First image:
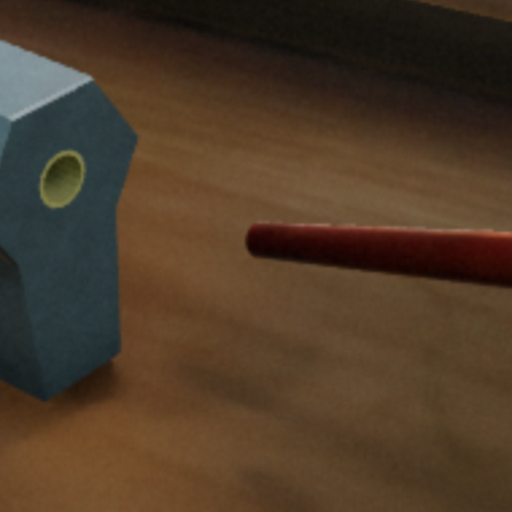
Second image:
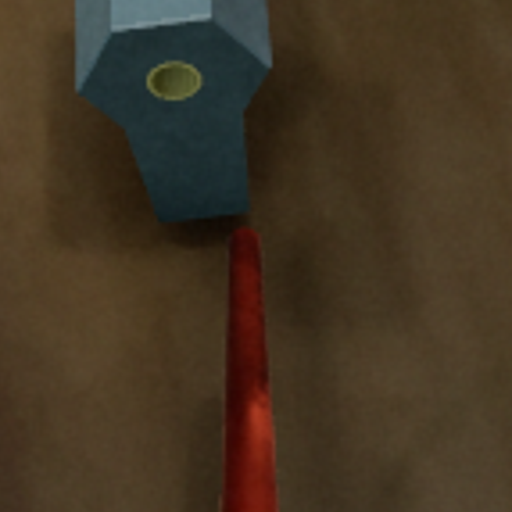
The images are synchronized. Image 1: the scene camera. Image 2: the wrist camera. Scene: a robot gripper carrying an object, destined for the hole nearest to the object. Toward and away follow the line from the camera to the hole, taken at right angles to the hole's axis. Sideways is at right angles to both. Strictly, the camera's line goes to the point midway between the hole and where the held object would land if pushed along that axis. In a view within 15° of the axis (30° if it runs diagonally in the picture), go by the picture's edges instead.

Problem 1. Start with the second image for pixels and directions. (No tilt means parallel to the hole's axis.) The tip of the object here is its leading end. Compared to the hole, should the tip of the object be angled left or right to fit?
Left.
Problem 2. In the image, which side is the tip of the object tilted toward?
Right
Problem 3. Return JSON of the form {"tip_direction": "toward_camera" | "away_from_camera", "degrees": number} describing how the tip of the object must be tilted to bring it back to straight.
{"tip_direction": "toward_camera", "degrees": 17}
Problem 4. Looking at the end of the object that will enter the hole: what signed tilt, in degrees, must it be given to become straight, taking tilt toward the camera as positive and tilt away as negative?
17°
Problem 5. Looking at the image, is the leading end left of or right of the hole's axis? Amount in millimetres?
Right, 6.5 mm
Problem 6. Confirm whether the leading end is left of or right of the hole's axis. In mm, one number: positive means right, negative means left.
6.5
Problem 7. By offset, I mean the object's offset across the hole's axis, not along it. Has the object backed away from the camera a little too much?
Yes
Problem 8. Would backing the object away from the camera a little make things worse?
Yes
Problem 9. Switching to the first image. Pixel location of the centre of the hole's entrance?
(62, 179)
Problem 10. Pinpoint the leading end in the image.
(252, 239)
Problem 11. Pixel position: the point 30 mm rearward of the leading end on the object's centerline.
(476, 259)
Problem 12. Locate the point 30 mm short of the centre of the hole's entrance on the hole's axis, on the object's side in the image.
(281, 275)
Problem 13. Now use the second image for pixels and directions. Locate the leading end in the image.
(244, 236)
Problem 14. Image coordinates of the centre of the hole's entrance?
(174, 81)
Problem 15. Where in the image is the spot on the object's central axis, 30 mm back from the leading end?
(244, 423)
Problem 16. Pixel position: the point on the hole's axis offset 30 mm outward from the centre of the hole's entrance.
(185, 304)
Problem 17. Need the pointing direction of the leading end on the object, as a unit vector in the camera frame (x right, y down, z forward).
[-0.03, -0.46, 0.89]
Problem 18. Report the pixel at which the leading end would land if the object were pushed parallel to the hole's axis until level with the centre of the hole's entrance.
(233, 91)
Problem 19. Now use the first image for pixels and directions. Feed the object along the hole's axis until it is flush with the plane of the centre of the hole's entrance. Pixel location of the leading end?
(110, 178)
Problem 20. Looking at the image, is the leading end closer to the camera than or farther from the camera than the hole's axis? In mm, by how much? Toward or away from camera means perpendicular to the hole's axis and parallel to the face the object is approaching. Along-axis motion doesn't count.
Farther, 6.6 mm
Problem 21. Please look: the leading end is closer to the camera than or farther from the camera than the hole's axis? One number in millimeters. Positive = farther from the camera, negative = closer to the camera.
6.6
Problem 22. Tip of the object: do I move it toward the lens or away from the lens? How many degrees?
Toward the lens, 13°
